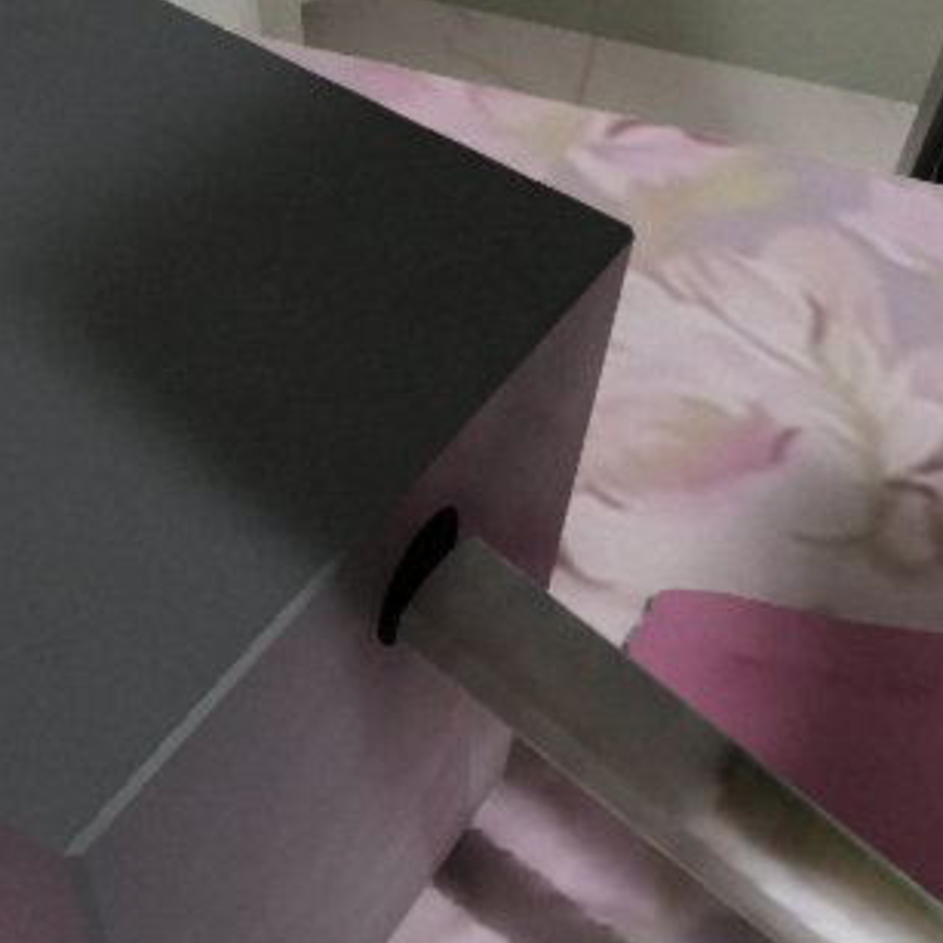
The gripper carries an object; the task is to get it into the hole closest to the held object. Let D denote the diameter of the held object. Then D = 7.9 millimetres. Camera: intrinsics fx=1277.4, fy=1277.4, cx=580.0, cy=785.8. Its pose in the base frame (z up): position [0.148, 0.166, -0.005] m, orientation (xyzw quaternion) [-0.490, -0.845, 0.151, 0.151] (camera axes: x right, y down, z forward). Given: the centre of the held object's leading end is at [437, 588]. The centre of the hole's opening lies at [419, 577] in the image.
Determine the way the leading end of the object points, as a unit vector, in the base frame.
[-0.14, -0.98, 0.12]

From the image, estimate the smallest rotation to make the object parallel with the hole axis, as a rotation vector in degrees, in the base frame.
[7, 0, 8]

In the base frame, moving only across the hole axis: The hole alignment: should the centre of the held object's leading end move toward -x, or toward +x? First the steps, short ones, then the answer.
Move toward the bottom of the picture ≈ -0.1 mm, along [0.88, 0.00, -0.48]
Move further from the camera ≈ 2.0 mm, along [-0.48, 0.00, -0.88]
x: -0.1 × 0.88 + 2.0 × -0.48 = -1.0 mm
So: -x

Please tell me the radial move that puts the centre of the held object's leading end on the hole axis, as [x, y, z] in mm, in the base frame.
[-1.0, 0.0, -1.7]

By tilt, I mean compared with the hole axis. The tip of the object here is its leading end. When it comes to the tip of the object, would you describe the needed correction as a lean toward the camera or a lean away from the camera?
Away

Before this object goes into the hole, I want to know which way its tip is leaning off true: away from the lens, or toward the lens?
Toward the lens

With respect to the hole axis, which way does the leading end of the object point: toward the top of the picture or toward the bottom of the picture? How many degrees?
Up, 10°

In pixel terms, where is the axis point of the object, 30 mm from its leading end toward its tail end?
[828, 899]

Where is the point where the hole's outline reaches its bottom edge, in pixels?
[384, 646]

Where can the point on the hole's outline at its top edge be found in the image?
[455, 507]

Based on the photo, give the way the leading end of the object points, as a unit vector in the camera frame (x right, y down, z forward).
[-0.78, -0.62, 0.05]

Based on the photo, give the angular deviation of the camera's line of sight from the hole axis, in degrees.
73°

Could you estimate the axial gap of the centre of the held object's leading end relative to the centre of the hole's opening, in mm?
1.9 mm

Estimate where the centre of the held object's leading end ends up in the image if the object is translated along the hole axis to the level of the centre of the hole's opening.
[410, 573]

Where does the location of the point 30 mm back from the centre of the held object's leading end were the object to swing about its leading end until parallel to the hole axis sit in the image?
[882, 824]

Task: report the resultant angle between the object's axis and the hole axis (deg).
11°
